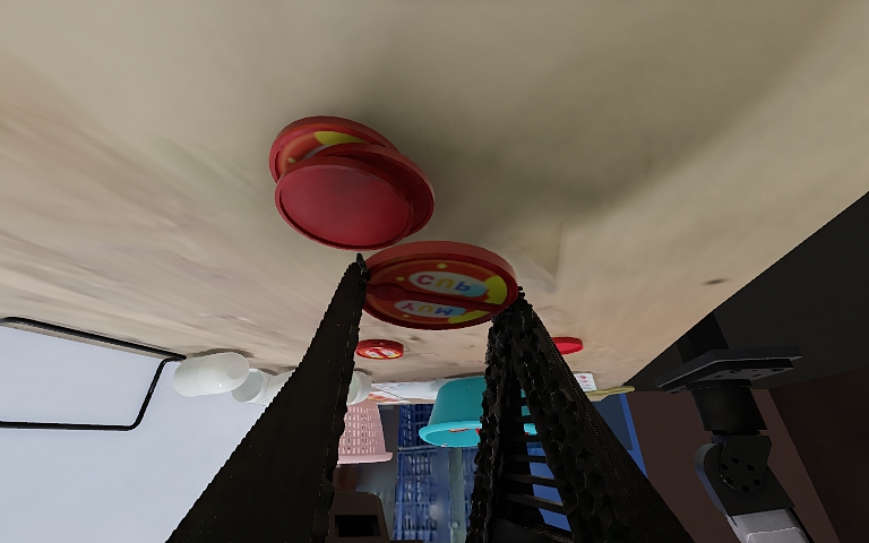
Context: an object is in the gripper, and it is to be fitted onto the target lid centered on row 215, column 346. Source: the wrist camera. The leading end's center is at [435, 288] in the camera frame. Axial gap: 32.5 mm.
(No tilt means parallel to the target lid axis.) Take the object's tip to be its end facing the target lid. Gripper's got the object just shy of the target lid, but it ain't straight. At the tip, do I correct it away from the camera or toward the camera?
Toward
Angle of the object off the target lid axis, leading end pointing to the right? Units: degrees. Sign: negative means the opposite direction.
0.3
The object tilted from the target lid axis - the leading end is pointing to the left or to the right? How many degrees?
0.3° right
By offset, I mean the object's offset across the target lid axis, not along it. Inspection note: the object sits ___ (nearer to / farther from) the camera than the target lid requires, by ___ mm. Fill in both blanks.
Nearer to, 11 mm
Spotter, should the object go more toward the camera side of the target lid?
No
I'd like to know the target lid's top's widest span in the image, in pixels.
140
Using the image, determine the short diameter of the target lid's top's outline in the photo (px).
82
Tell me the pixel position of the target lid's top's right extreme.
[412, 223]
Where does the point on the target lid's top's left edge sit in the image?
[276, 207]
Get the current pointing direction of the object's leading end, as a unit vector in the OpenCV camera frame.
[0.00, -0.85, 0.53]
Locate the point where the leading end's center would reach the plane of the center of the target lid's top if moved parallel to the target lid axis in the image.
[436, 208]
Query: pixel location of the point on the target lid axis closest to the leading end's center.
[332, 294]
